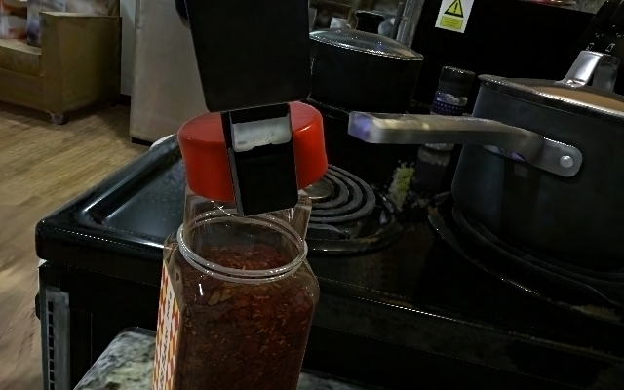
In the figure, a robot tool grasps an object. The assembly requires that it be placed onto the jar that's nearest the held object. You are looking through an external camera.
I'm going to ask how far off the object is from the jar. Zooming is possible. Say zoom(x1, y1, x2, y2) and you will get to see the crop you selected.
zoom(120, 40, 370, 290)
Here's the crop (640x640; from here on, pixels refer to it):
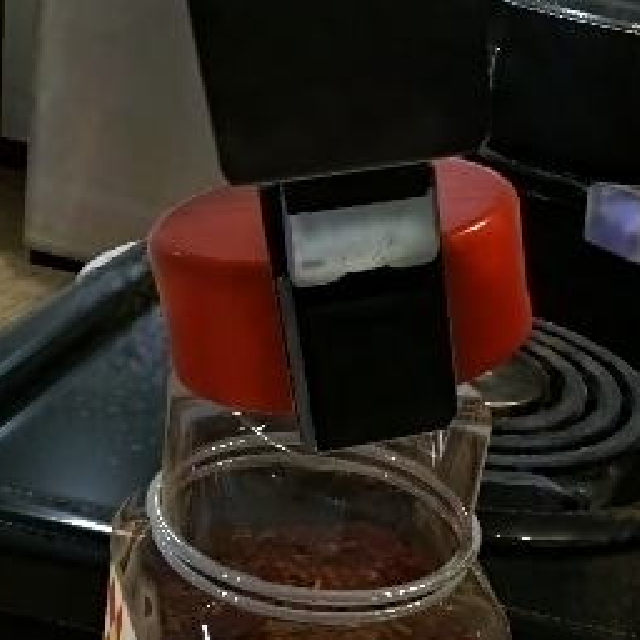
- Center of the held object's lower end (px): x=353, y=337
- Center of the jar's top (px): x=334, y=392
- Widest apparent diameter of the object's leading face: 361 px
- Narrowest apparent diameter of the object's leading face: 141 px
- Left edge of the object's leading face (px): x=174, y=355
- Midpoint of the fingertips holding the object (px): x=359, y=362
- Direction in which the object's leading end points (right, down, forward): [0.09, 0.89, 0.44]
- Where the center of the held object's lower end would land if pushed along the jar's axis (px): x=346, y=385

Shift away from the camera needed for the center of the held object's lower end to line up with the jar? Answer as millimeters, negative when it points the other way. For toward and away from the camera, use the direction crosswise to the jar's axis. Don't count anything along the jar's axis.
-3.6

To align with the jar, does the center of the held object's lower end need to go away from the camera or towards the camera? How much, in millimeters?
Towards, 3.6 mm

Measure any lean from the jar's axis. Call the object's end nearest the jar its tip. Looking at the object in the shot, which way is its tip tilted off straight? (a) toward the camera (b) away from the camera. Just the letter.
b

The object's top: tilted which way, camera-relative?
Toward the camera.

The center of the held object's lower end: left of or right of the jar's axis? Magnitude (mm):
Right, 1.7 mm

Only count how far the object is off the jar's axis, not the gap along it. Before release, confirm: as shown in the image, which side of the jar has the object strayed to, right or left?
Right

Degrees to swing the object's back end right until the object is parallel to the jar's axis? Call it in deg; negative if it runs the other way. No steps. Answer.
16

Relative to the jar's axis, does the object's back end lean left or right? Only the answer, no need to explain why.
Left
